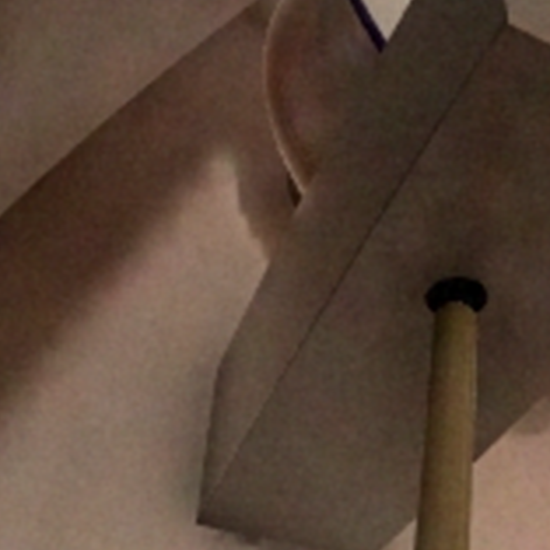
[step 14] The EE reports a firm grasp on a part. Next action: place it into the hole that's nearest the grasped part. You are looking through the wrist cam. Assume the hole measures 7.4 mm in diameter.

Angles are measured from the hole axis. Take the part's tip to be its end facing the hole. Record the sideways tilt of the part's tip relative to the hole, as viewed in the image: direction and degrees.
Right, 5°
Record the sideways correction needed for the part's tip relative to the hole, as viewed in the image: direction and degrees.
Left, 5°
